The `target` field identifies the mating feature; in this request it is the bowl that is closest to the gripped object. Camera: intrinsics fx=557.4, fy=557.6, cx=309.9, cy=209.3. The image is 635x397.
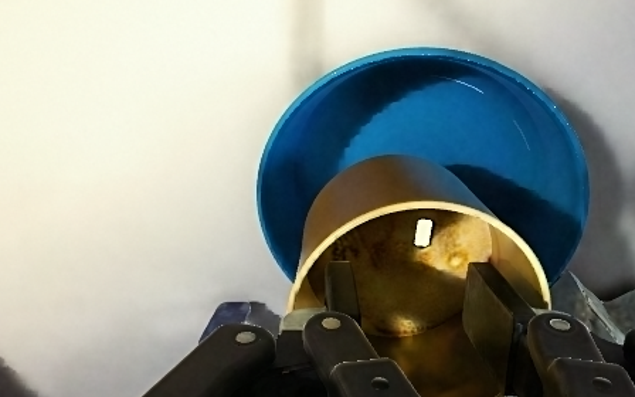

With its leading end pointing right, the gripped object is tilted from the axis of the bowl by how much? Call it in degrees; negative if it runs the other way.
-9

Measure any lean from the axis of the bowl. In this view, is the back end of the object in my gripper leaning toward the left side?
No

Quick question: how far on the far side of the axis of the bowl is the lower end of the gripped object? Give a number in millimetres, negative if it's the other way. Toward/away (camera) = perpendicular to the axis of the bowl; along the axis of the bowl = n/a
8

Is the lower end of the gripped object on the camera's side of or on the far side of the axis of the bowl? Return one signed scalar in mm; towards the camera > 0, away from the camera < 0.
-8

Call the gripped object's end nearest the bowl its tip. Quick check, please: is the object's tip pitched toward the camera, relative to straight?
No

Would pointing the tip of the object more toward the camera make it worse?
No

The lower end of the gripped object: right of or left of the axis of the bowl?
Left

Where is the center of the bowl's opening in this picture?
(413, 213)

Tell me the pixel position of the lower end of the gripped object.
(391, 241)

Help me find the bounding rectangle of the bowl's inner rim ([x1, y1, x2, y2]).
[262, 55, 581, 334]

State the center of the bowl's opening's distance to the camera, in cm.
20.5 cm

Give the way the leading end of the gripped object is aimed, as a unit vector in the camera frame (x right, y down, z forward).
[0.01, -0.37, 0.93]

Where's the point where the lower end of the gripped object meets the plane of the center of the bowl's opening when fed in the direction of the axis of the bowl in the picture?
(392, 231)
